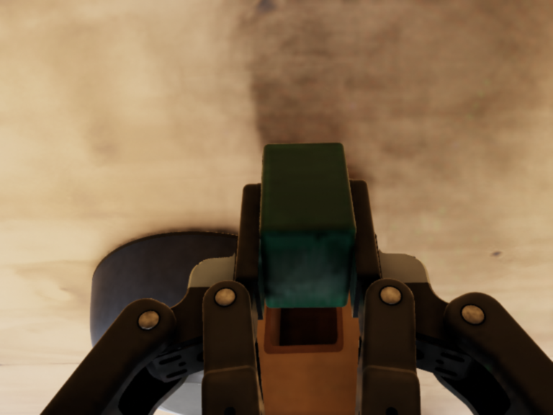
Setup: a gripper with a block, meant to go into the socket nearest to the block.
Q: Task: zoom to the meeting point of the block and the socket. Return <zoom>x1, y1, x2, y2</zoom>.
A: <zoom>210, 75, 550, 415</zoom>
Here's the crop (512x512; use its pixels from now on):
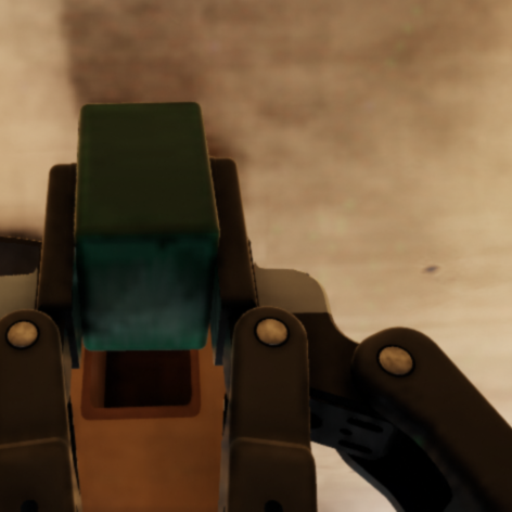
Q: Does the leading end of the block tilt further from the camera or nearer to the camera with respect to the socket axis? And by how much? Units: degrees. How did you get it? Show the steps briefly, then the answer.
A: Leading end at [142, 280]
30 mm back along its center line: [143, 183]
If it were straight, that would be at [122, 191]
The difference has a component of 5.3 px further from the camera
At about 3.73 px/mm, that's 5.3 / 3.73 = 1.4 mm
Its back end leans asin(1.4 / 30) = 3° that way, so its leading end points nearer to the camera
=> 3 degrees nearer
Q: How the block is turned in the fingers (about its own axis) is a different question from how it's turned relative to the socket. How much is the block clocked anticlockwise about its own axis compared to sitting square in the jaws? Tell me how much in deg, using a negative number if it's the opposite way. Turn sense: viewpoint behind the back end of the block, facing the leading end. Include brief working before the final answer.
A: Across its leading end, its midline runs from [85, 281] to [198, 279]
Square in the fingers, that would run from [85, 280] to [199, 280]
So it's rolled about 1° anticlockwise
=> 1
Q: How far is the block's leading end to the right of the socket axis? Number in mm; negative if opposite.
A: 3.6
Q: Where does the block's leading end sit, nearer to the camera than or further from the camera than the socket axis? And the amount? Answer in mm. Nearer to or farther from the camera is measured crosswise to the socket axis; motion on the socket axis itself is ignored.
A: 12.9 mm nearer
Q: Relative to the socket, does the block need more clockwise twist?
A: Yes.
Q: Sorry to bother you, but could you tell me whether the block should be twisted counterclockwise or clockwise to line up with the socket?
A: Clockwise
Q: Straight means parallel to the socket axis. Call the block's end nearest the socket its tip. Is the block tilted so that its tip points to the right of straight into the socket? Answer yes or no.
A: no
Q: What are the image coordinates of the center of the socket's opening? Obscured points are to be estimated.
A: [140, 339]
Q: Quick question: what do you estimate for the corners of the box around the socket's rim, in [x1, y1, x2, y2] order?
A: [88, 278, 192, 408]
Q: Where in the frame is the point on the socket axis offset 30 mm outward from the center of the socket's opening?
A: [125, 277]
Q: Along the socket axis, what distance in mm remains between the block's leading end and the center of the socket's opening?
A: 45.2 mm
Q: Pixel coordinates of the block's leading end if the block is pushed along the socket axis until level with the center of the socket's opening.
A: [163, 377]
